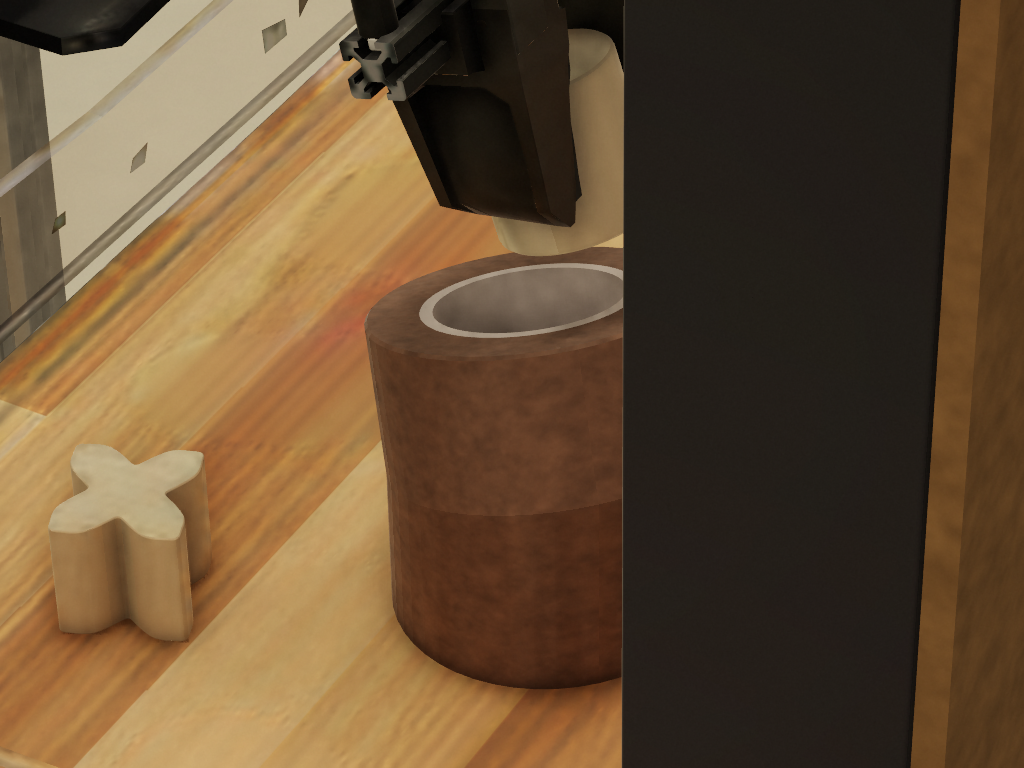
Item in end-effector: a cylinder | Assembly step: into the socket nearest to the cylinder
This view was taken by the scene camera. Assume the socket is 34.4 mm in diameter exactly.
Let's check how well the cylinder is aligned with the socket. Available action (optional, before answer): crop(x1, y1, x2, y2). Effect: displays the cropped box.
crop(330, 0, 960, 630)
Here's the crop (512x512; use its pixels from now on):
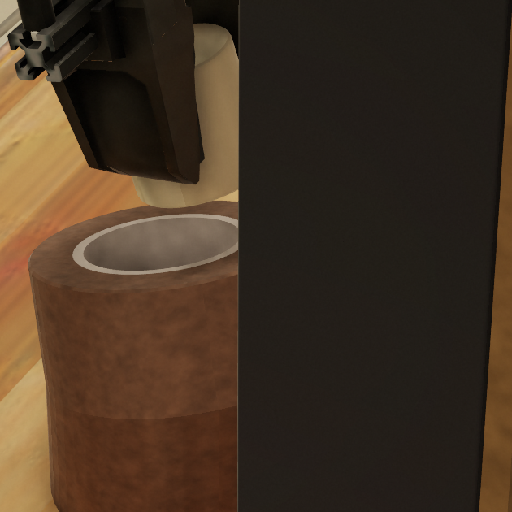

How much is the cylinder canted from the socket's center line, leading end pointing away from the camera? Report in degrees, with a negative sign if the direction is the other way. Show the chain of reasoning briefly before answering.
Leading end at [203, 177]
10 mm back along its center line: [190, 135]
If it were straight, that would be at [197, 132]
The difference has a component of 1.4 px closer to the camera
At about 1.32 px/mm, that's 1.4 / 1.32 = 1.1 mm
Its tail end leans asin(1.1 / 10) = 6° that way, so its leading end points farther from the camera
Final answer: 6

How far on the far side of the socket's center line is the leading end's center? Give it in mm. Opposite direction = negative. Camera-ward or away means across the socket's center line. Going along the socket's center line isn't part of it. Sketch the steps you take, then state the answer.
Leading end at [203, 177], socket at [162, 243]
Gap along the axis ≈ 16.0 mm
Pushed straight in, it lands at [212, 248]
Its miss has a component of 11.1 px closer to the camera
Scale that way ≈ 1.45 px/mm
Offset = 11.1 / 1.45 = 7.7 mm
Final answer: -7.7

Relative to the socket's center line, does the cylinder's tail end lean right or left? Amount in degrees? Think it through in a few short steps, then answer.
Leading end at [203, 177]
10 mm back along its center line: [190, 135]
If it were straight, that would be at [197, 132]
The difference has a component of 7.7 px left
At about 4.73 px/mm, that's 7.7 / 4.73 = 1.6 mm
Its tail end leans asin(1.6 / 10) = 9° that way, so its leading end points right
Final answer: left, 9°

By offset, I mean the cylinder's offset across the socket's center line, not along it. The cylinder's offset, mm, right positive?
10.6 mm

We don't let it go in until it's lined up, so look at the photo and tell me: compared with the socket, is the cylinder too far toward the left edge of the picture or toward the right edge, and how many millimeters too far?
Toward the right edge, 10.6 mm

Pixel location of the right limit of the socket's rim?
[240, 233]

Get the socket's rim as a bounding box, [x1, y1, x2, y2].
[83, 217, 240, 270]

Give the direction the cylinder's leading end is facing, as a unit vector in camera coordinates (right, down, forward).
[0.28, 0.86, 0.42]

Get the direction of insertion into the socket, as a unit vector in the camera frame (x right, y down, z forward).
[0.13, 0.94, 0.33]

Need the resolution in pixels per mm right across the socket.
4.6

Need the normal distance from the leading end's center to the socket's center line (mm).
13.1 mm
